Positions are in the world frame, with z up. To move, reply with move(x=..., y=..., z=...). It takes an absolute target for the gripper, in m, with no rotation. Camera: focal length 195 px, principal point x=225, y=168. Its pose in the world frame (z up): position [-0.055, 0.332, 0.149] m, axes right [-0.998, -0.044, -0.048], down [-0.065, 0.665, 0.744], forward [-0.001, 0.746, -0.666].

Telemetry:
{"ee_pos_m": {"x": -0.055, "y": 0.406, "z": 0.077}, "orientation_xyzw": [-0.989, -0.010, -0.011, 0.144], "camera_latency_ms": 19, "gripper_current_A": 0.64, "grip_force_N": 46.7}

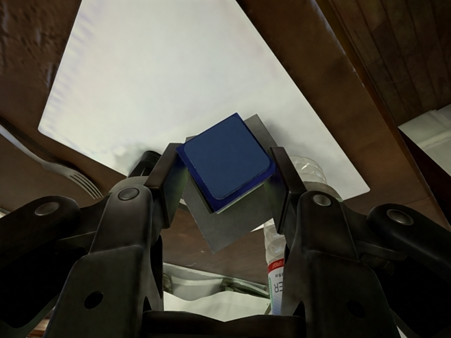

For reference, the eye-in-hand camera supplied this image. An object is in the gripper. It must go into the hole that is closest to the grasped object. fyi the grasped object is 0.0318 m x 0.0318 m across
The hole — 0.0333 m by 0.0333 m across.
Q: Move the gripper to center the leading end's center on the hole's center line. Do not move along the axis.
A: move(x=-0.052, y=0.406, z=0.077)
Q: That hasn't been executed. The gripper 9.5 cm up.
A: move(x=-0.055, y=0.406, z=0.172)
